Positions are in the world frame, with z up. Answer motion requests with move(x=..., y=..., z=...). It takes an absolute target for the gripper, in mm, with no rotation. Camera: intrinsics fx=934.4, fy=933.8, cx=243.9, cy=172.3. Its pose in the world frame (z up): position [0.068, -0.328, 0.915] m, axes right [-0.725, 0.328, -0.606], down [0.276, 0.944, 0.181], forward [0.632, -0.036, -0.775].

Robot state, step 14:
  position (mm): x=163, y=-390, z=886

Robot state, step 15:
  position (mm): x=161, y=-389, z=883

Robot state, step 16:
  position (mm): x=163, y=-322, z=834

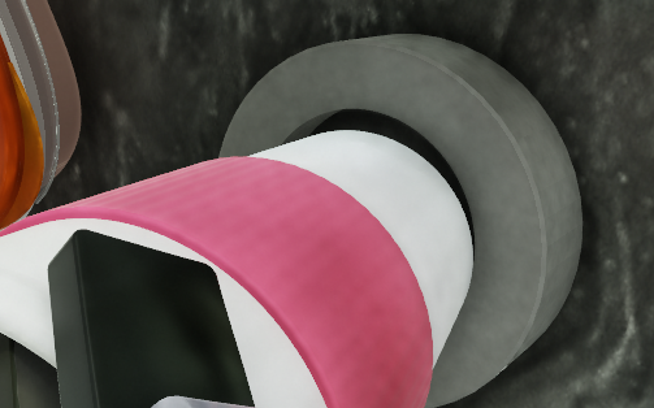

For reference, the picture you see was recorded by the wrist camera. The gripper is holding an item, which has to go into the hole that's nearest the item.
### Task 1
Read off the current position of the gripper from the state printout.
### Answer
x=163, y=-322, z=834
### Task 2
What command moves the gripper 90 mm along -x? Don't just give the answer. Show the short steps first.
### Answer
Now at x=163, y=-322, z=834
Move by x=-90, y=0, z=0
x: 163 - 90 = 73
y: -322 + 0 = -322
z: 834 + 0 = 834
So: move(x=73, y=-322, z=834)
